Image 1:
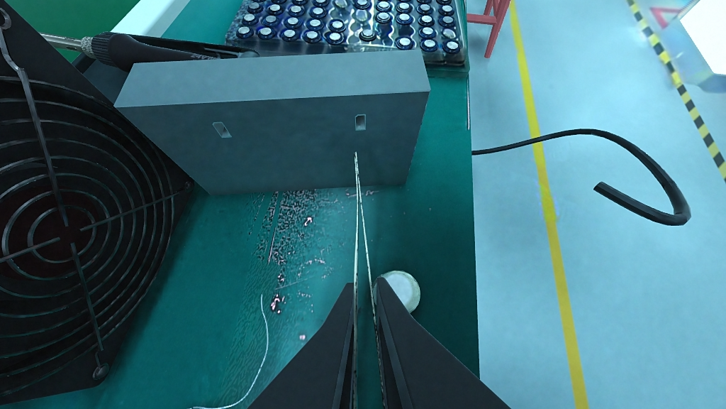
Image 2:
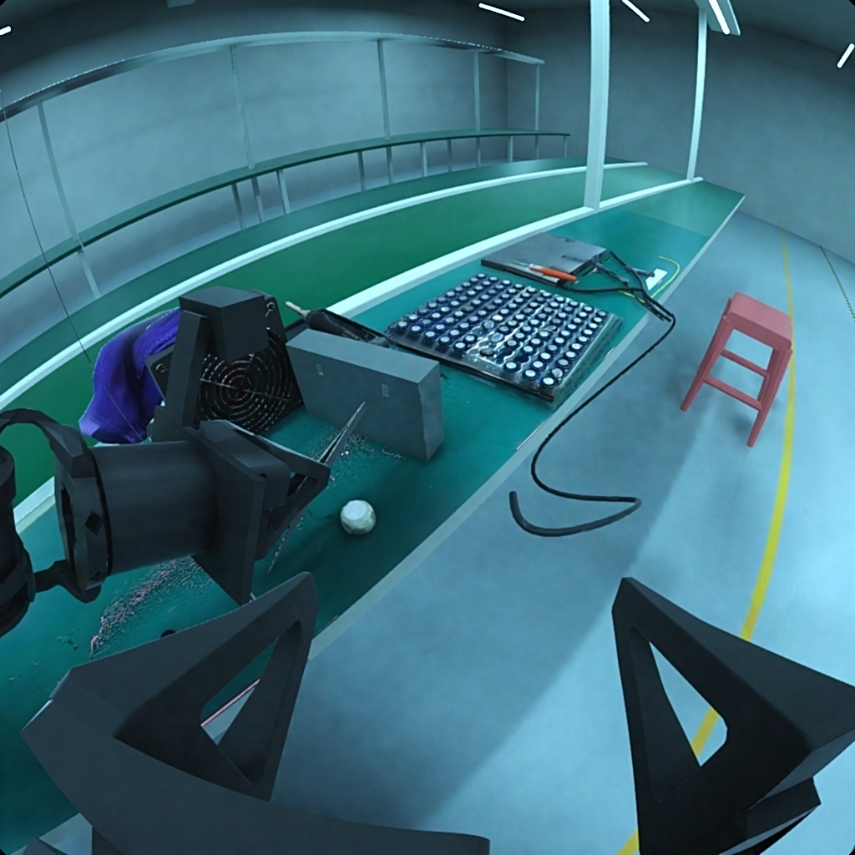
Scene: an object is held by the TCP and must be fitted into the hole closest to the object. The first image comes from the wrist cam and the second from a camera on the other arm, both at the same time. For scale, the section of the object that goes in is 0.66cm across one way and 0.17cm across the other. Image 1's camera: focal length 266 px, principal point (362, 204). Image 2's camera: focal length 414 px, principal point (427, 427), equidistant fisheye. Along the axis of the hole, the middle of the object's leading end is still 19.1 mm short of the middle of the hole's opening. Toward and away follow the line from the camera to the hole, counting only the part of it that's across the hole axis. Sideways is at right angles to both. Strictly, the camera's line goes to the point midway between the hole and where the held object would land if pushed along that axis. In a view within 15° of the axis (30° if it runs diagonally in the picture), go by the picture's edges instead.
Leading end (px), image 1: (355, 154)
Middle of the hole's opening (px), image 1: (360, 122)
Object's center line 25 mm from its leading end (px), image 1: (358, 208)
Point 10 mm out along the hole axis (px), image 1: (361, 138)
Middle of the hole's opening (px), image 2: (385, 390)
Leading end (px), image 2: (366, 403)
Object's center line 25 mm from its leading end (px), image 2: (347, 431)
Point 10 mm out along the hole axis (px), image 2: (377, 398)
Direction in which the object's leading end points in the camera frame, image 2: [0.47, -0.79, 0.39]
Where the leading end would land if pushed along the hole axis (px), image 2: (381, 389)
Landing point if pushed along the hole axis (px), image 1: (353, 122)
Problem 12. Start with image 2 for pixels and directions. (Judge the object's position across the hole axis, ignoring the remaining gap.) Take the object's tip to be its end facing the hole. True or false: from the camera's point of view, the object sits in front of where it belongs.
False
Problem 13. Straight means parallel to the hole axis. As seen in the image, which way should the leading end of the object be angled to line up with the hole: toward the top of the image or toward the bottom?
bottom
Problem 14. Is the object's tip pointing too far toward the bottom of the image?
No
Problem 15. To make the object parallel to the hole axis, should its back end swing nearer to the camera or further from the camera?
Nearer
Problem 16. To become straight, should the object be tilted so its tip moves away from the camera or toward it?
It should be tilted so its tip moves away from the camera.
